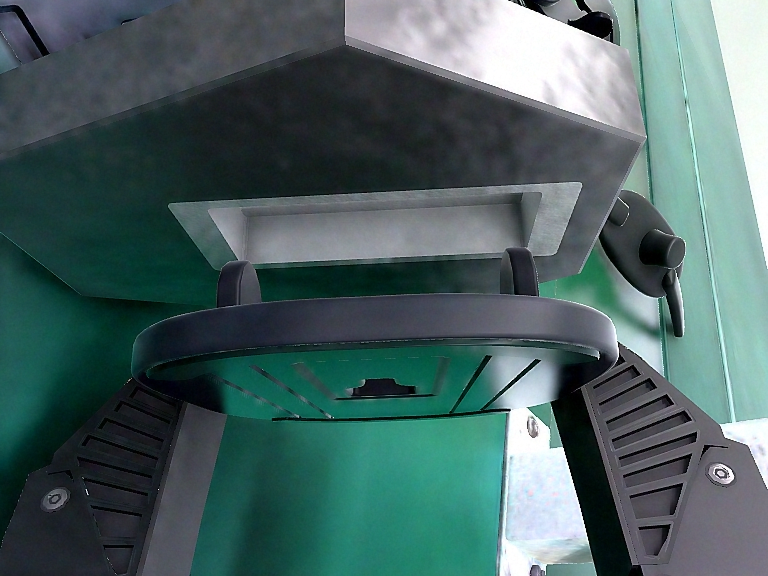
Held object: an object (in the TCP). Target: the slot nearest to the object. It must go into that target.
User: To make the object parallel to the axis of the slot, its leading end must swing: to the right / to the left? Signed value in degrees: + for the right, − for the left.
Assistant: 1
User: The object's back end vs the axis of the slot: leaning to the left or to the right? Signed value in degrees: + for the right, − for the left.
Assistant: 1
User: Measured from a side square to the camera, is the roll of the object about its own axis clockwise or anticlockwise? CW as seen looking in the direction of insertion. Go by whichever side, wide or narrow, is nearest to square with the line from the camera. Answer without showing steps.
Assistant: Anticlockwise
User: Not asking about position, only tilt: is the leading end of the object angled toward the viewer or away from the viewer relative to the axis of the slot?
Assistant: Toward
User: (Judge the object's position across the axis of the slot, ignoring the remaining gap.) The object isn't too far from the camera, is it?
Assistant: No, it isn't.
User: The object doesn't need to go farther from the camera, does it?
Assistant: Yes, it does.
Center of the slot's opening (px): (377, 231)
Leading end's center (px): (376, 255)
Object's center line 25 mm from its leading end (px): (381, 371)
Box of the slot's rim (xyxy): [205, 191, 543, 264]
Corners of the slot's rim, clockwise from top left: (205, 208), (543, 191), (526, 251), (241, 264)
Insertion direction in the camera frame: [-0.02, -0.92, 0.39]
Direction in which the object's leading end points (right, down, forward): [-0.04, -0.96, 0.27]
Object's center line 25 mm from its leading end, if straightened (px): (378, 368)
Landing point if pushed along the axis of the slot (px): (376, 225)
